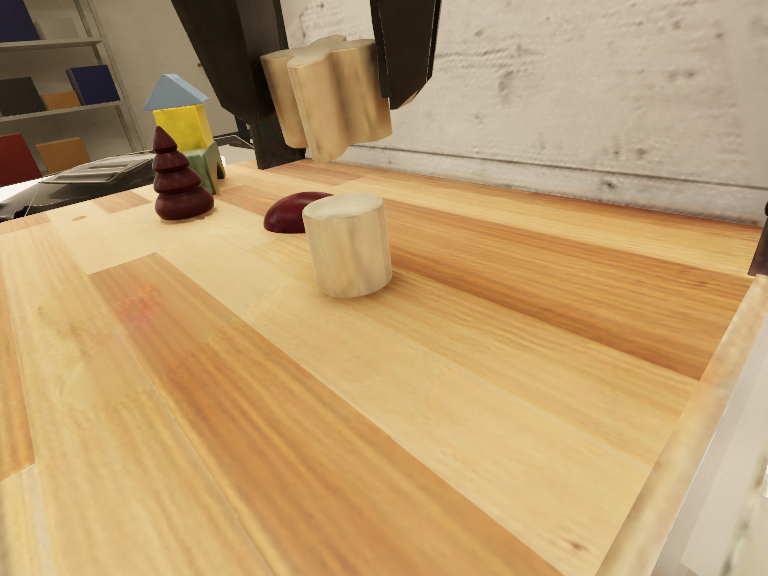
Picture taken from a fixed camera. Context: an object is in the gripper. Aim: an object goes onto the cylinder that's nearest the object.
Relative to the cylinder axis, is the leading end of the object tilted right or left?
right

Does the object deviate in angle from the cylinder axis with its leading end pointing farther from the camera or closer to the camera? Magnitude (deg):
12 degrees farther

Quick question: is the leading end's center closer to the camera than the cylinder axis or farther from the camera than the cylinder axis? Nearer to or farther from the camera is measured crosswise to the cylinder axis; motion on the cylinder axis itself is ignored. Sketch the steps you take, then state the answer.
Leading end at (338, 139), cylinder at (342, 204)
Gap along the axis ≈ 23.1 mm
Pushed straight on, it lands at (349, 212)
Its miss has a component of 8.9 px closer to the camera
Scale that way ≈ 0.91 px/mm
Offset = 8.9 / 0.91 = 9.8 mm
Answer: closer

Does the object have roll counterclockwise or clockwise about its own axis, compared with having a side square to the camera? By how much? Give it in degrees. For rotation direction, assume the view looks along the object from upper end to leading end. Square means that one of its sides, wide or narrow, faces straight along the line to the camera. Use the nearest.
26 degrees counterclockwise
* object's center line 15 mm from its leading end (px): (326, 86)
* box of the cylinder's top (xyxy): [301, 191, 383, 219]
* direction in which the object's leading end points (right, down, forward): [0.14, 0.75, 0.65]
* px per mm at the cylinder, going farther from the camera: 0.9
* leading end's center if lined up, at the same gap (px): (331, 135)
